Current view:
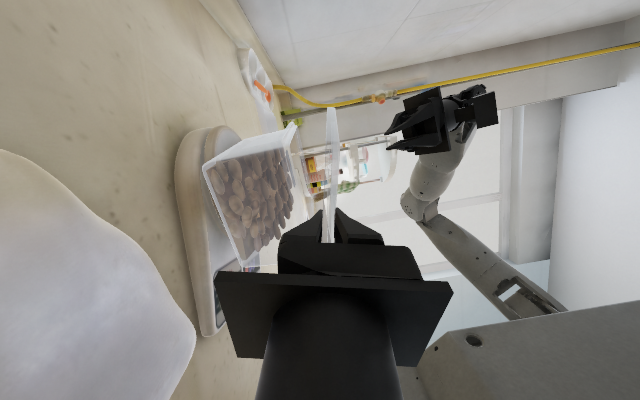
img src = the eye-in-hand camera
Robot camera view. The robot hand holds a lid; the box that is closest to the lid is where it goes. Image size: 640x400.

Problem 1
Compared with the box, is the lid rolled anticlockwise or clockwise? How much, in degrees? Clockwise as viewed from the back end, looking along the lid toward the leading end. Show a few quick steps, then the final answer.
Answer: Across its leading end, its midline runs from [322, 222] to [326, 119]
Matched to the box, that would run from [322, 226] to [326, 118]
So it's rolled about 7° anticlockwise
So: 7° anticlockwise

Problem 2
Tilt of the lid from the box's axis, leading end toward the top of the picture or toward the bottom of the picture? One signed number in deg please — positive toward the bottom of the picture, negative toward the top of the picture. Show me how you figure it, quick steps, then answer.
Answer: Leading end at [324, 177]
10 mm back along its center line: [333, 177]
If it were straight, that would be at [333, 175]
The difference has a component of 2.0 px toward the bottom of the picture
At about 0.89 px/mm, that's 2.0 / 0.89 = 2.2 mm
Its back end leans asin(2.2 / 10) = 13° that way, so its leading end points toward the top of the picture
So: -13
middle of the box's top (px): [304, 182]
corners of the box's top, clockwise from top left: [296, 124], [313, 201], [316, 266], [287, 144]
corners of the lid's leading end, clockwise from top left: [327, 105], [323, 191], [320, 273], [325, 145]
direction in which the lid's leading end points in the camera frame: [-1.00, -0.04, 0.02]
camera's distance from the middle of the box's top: 27.6 cm
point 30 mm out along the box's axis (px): [329, 178]
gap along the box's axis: 23.9 mm
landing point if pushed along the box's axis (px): [303, 181]
